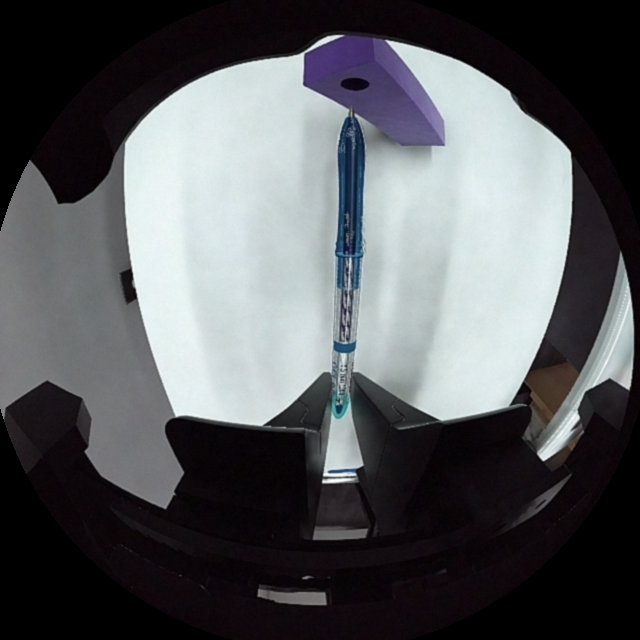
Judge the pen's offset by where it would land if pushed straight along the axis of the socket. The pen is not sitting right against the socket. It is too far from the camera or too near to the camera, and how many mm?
Too near to the camera, by 4.5 mm.
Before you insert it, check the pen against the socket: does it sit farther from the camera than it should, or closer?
Closer
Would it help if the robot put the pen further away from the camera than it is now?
Yes
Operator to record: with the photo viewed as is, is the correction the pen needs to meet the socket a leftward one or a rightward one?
Rightward
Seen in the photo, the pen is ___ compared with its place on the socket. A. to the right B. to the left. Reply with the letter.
B
